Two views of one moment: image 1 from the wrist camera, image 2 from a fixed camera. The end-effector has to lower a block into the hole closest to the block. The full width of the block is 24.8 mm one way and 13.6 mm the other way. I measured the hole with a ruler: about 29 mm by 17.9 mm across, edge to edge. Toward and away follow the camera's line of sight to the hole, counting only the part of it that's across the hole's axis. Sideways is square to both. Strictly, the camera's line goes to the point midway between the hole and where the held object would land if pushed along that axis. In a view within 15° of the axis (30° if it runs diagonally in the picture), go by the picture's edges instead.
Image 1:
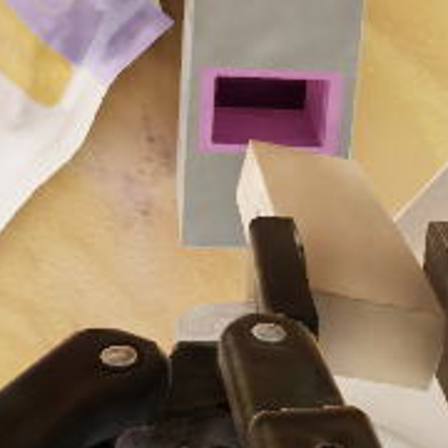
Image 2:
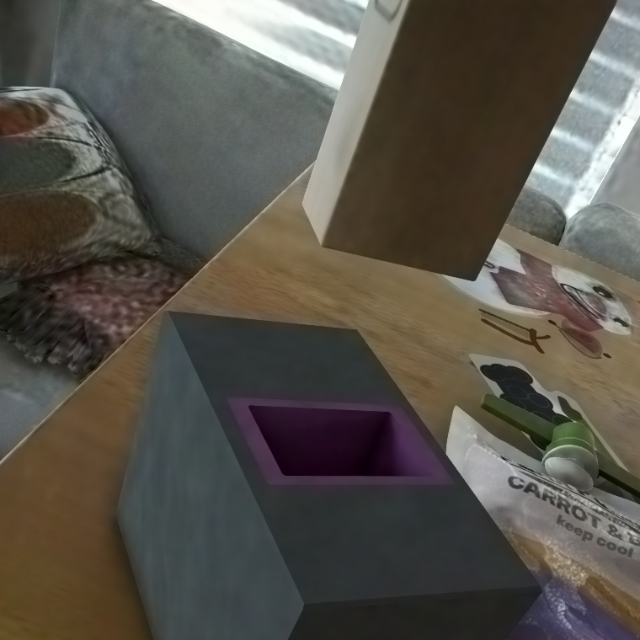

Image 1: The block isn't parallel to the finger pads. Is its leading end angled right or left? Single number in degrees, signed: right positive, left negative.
-2
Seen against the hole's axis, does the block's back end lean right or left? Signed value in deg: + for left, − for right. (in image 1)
0
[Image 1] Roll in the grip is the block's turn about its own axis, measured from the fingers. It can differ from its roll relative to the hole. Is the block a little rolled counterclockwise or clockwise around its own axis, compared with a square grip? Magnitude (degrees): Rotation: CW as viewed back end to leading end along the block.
clockwise, 11 degrees
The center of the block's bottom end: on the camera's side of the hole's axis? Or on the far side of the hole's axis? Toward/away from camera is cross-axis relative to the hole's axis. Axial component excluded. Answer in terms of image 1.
far side
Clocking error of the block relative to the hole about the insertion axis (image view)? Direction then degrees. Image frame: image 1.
CW 10 deg
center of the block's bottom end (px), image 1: (296, 178)
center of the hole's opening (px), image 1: (270, 112)
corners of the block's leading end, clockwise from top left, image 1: (249, 138), (357, 160), (341, 216), (235, 195)
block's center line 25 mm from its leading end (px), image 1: (313, 220)
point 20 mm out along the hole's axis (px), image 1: (280, 135)
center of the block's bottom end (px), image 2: (387, 243)
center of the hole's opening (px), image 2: (341, 441)
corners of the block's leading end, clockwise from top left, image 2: (300, 204), (446, 240), (475, 283), (320, 247)
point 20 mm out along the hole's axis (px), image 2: (387, 339)
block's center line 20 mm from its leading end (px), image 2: (447, 101)
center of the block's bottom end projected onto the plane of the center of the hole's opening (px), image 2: (315, 418)
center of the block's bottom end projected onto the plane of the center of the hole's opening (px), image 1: (278, 134)
